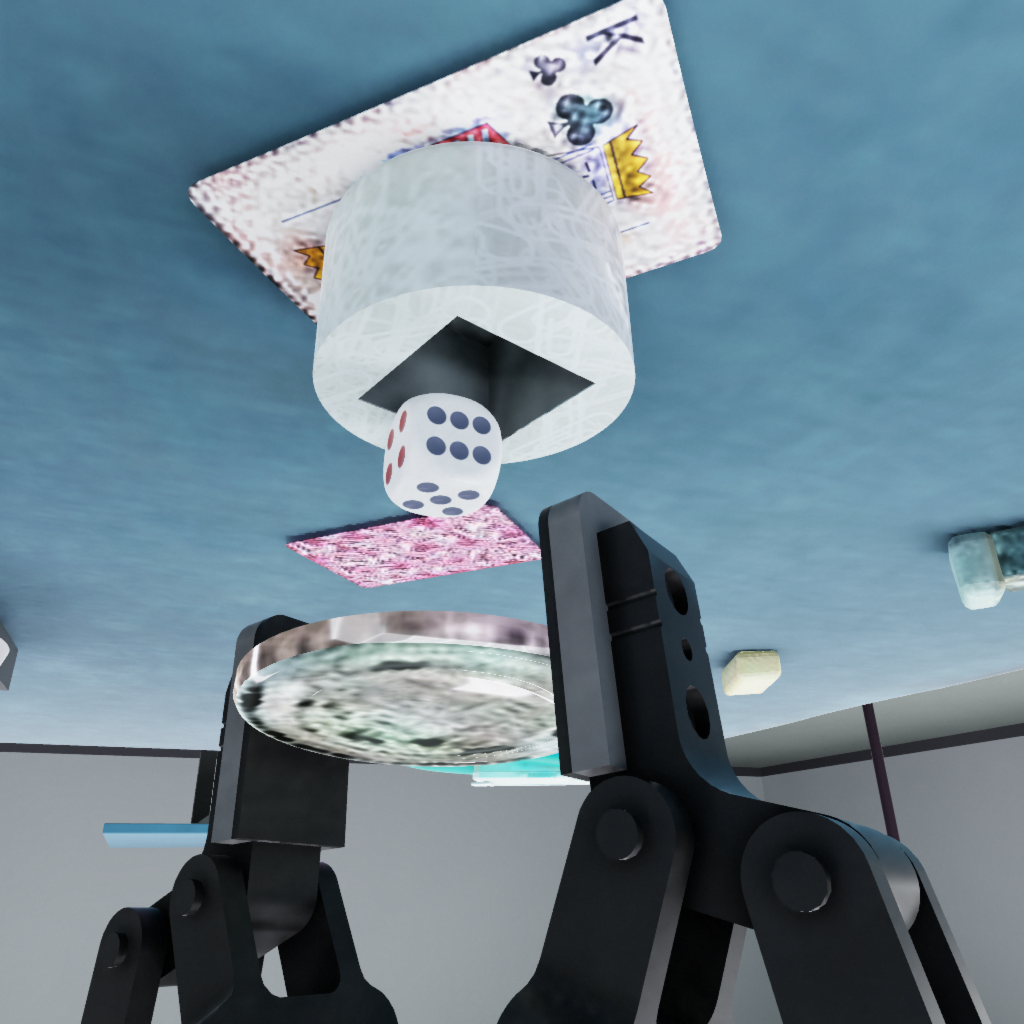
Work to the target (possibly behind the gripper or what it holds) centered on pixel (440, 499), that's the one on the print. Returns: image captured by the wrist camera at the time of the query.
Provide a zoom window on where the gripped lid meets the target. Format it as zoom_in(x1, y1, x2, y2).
zoom_in(210, 310, 810, 910)
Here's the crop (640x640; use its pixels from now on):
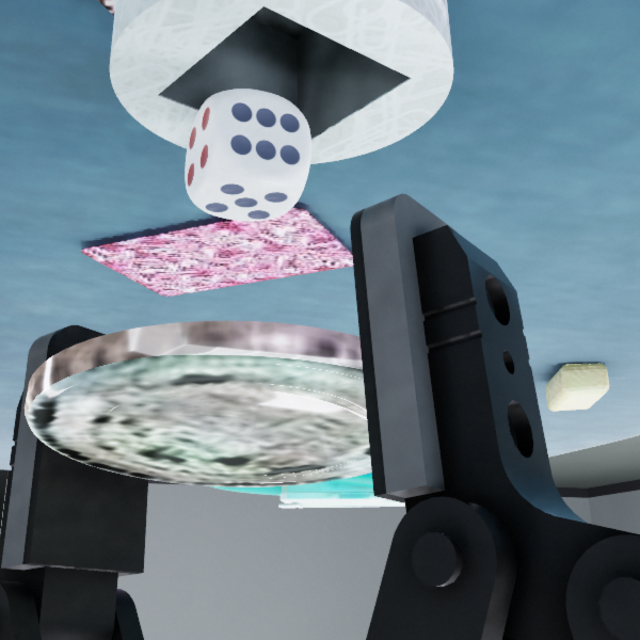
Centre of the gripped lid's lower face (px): (240, 408)
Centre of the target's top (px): (245, 202)
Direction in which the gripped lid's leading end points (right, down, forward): [-0.01, -0.84, 0.53]
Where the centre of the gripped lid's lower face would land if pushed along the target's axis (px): (245, 192)
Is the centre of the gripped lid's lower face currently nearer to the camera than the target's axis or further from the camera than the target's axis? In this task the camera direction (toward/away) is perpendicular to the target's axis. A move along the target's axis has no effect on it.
Nearer
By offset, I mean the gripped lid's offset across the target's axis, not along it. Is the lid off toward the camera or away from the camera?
toward the camera
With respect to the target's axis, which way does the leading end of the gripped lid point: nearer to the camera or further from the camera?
Further
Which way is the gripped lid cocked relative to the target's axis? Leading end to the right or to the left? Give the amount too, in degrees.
1° right
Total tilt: 8°
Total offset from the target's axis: 4 mm
